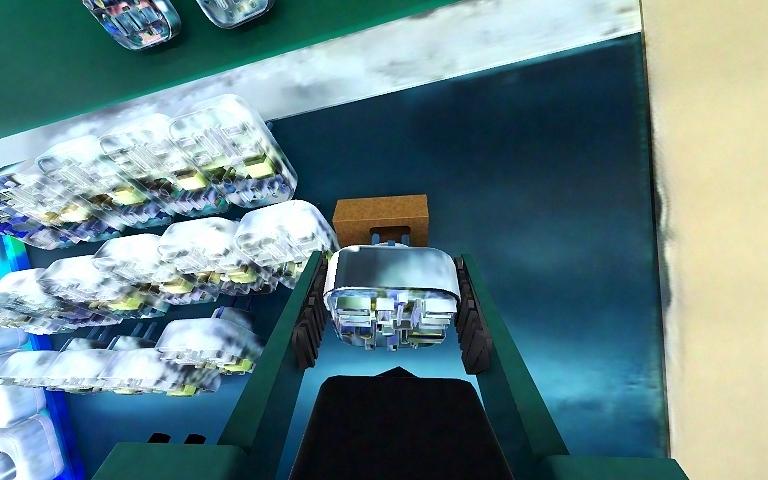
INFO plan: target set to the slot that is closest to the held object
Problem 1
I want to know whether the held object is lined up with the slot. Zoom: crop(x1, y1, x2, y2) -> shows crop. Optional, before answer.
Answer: crop(290, 210, 450, 370)
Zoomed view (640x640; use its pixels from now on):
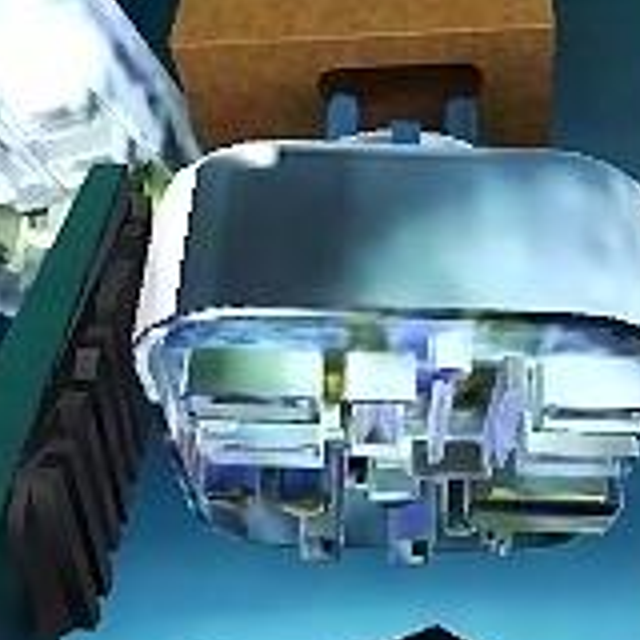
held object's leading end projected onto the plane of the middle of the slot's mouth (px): (402, 94)
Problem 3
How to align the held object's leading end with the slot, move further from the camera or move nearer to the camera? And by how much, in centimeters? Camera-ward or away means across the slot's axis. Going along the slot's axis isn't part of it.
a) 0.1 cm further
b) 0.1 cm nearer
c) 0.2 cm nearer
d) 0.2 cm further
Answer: c
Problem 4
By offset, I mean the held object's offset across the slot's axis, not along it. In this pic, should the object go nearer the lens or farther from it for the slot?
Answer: Nearer
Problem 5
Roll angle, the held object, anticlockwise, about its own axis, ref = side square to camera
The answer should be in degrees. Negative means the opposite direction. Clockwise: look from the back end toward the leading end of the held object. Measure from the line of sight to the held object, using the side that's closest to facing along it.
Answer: -2
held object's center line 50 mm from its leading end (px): (398, 393)
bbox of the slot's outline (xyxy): [317, 62, 486, 106]
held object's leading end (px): (402, 99)
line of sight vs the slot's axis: 44 degrees
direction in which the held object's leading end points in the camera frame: [0.02, -0.79, 0.61]
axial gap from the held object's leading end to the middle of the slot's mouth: 0.1 cm
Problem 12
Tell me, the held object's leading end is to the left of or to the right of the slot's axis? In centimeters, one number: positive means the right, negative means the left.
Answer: 0.0
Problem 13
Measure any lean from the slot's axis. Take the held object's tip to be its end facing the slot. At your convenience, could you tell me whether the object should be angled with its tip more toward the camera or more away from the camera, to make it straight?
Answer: Away
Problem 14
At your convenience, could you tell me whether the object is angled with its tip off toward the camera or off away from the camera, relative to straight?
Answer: Toward
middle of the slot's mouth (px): (400, 84)
